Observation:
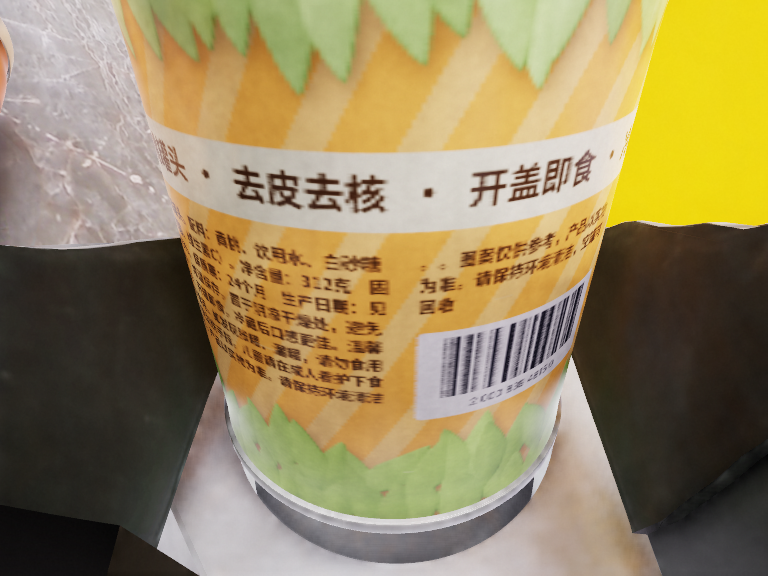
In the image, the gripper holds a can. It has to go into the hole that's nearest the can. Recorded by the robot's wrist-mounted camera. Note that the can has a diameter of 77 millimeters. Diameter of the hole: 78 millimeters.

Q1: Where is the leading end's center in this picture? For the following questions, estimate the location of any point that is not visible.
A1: (391, 377)
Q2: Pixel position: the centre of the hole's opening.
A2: (393, 391)
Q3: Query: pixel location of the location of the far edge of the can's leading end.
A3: (392, 289)
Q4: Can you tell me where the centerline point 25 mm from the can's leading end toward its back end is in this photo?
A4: (391, 290)
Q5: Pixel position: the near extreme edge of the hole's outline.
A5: (393, 563)
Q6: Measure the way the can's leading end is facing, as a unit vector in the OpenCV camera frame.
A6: [0.02, 0.84, 0.55]
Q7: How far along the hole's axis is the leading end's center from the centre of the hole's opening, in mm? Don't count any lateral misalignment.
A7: 7 mm
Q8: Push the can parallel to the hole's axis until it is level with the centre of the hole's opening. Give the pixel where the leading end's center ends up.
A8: (391, 393)
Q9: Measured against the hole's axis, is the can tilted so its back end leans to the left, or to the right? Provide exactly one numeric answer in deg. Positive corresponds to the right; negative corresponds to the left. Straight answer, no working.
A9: -1
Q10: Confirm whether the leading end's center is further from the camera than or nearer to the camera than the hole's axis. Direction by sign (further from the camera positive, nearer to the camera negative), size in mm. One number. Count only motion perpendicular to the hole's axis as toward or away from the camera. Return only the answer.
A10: -1
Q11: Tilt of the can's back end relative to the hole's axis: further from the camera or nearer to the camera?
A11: Further
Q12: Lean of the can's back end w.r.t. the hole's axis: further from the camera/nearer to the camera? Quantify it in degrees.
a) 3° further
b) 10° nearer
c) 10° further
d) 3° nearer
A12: c
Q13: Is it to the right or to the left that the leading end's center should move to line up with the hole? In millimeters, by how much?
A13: 0 mm
